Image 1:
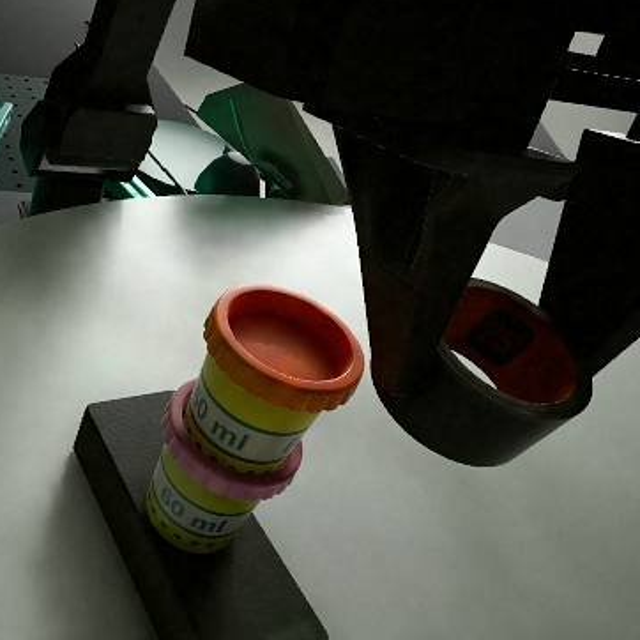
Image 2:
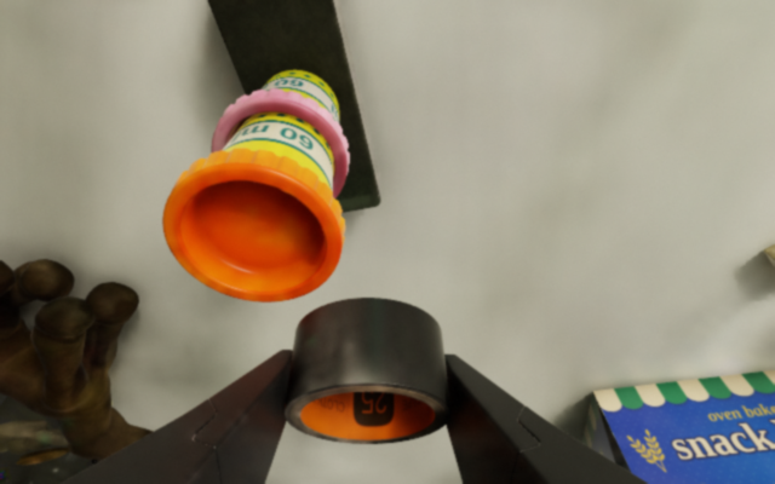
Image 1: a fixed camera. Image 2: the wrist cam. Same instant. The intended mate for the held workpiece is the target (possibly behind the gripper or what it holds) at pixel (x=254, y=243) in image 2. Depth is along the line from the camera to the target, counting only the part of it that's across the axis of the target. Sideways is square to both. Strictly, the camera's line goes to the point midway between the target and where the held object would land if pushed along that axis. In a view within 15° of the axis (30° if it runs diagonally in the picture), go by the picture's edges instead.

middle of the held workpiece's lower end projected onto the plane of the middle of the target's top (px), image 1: (430, 412)
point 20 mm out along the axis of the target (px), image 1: (316, 284)
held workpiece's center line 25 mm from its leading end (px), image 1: (503, 342)
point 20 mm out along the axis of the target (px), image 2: (236, 294)
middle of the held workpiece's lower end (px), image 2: (368, 337)
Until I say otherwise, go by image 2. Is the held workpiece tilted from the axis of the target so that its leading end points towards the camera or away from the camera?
towards
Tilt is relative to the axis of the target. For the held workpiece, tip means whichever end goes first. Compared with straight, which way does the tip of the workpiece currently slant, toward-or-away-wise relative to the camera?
Toward the camera
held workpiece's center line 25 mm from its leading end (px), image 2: (366, 417)
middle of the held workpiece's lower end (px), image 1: (445, 393)
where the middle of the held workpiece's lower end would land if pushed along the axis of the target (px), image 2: (368, 318)
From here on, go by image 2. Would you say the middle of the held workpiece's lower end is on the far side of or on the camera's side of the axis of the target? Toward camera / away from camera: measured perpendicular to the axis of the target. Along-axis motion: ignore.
far side
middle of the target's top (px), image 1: (289, 332)
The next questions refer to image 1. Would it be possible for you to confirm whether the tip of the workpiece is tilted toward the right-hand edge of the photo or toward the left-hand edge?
It is tilted toward the left-hand edge.
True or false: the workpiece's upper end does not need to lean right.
true
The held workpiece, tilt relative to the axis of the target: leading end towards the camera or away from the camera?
away
